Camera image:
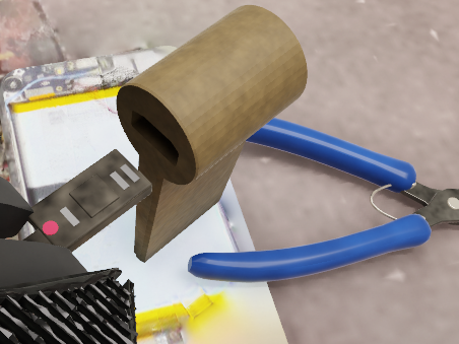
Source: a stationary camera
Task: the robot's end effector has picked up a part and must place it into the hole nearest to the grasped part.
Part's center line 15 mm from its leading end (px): x=82, y=206

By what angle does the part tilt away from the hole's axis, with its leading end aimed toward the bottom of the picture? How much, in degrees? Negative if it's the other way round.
1
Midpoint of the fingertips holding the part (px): x=33, y=241

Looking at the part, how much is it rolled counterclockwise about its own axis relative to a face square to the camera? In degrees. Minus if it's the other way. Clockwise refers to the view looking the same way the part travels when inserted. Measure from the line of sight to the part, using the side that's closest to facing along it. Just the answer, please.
25
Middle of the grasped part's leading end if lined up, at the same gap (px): x=126, y=157

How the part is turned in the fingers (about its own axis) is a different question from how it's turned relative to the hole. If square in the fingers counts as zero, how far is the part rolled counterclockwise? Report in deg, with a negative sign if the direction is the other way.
2
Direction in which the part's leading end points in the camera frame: [0.76, -0.58, 0.30]
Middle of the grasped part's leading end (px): x=134, y=169
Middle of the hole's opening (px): x=154, y=136

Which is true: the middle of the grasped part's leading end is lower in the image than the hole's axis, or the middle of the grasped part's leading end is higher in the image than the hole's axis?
Lower

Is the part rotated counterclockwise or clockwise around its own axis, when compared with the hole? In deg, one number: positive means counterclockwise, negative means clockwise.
2

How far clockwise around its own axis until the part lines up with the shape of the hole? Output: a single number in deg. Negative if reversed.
2
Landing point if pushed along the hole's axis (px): x=161, y=148
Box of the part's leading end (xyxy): [115, 148, 153, 191]
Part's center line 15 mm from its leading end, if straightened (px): x=83, y=207
